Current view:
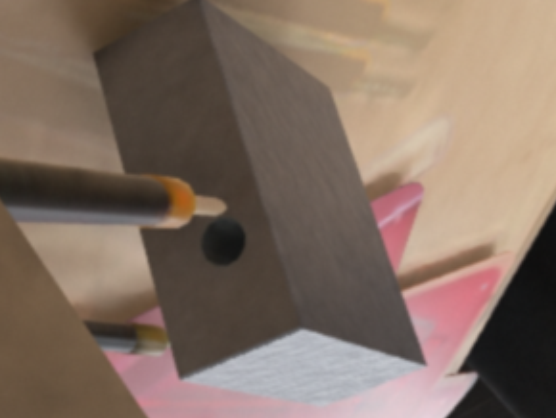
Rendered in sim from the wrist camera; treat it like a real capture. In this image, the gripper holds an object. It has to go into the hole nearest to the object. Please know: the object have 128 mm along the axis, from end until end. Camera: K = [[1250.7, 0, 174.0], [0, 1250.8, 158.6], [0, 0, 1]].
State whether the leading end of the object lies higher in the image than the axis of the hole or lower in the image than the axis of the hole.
Higher
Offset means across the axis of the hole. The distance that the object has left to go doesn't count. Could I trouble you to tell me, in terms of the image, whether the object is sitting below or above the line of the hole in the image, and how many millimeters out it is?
Above, 4.3 mm
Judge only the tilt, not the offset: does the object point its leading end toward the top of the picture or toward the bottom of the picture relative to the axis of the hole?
Up
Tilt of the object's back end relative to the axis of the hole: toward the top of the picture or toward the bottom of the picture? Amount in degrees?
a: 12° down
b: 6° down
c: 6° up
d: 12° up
b
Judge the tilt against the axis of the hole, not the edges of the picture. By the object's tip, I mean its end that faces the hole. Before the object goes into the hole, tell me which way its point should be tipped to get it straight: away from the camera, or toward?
Toward
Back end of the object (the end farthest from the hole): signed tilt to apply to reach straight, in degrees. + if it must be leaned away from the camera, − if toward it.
15°
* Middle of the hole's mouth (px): (223, 241)
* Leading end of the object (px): (223, 207)
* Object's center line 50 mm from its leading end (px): (75, 195)
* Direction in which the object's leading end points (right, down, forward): [0.33, 0.06, 0.94]
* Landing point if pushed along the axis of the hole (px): (230, 210)
